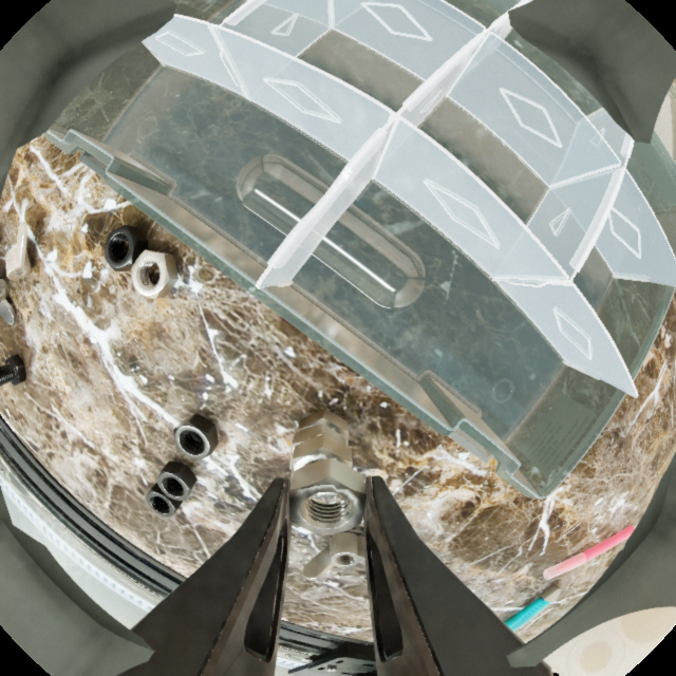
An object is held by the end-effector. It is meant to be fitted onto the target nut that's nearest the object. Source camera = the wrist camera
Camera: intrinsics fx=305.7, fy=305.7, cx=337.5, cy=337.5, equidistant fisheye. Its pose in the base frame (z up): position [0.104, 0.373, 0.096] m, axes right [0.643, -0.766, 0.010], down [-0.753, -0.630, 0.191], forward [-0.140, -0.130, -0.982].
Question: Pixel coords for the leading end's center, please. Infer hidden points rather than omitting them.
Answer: [327, 487]
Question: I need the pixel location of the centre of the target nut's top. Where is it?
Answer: [321, 476]
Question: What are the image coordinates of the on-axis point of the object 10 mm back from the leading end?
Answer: [326, 506]
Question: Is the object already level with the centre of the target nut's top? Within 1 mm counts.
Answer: no
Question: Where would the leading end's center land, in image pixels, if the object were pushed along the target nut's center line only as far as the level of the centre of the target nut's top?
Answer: [327, 465]
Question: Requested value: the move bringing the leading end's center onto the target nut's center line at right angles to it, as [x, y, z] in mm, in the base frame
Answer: [-6.2, -1.6, 0.0]
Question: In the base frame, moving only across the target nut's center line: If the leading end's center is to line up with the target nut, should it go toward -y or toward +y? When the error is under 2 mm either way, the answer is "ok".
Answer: ok
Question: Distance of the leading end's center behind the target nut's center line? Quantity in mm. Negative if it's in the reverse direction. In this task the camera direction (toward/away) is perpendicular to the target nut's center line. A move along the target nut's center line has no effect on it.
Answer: -6
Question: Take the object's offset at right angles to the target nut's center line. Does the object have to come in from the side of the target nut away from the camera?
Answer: No
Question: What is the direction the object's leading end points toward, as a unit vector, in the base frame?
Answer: [0.01, 0.01, -1.00]
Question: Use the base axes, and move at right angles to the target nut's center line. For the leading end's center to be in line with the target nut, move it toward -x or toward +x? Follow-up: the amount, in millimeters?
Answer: 6 mm -x
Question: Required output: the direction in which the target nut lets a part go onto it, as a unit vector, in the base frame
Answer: [0.00, 0.00, -1.00]
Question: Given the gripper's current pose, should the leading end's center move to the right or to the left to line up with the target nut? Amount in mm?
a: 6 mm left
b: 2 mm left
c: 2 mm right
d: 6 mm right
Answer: b
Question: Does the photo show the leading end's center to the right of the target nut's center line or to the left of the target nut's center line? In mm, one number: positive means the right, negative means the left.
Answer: 2
